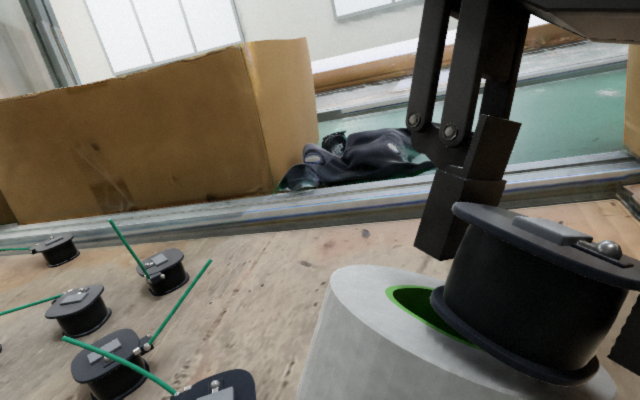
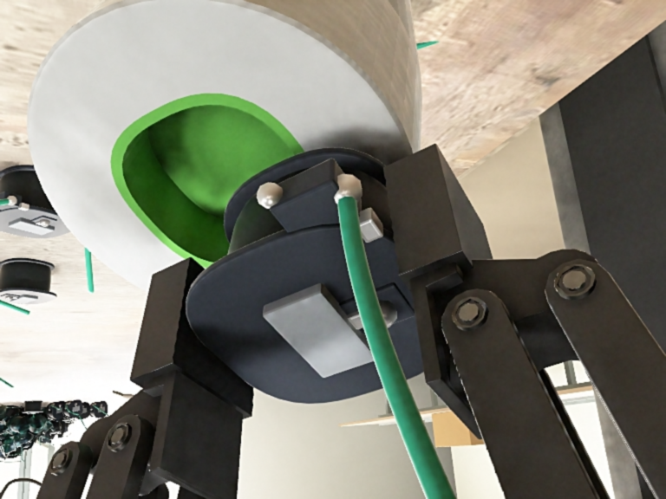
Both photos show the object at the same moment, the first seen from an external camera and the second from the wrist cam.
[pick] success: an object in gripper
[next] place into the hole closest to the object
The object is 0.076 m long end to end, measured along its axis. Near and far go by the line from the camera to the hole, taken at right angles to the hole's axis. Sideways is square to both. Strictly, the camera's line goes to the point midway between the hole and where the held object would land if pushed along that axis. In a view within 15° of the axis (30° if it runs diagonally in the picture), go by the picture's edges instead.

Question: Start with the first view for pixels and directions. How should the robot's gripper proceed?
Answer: Tilt the object's back end 4° left and 6° away from the camera, pivoting on its leading end. Shift the object 10.6 mm left and 16.3 mm away from the camera. Then guide it straight in.
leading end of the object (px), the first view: [507, 329]
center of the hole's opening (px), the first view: [459, 315]
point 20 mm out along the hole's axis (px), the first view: [483, 242]
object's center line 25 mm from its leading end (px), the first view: [559, 219]
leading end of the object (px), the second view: [325, 230]
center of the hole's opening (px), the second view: [220, 193]
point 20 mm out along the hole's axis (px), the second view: [186, 271]
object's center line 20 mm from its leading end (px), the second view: [323, 320]
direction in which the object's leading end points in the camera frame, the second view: [0.01, -0.67, 0.74]
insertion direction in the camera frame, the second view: [0.13, -0.67, 0.74]
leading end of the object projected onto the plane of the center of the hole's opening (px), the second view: [329, 209]
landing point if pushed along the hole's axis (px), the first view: [499, 354]
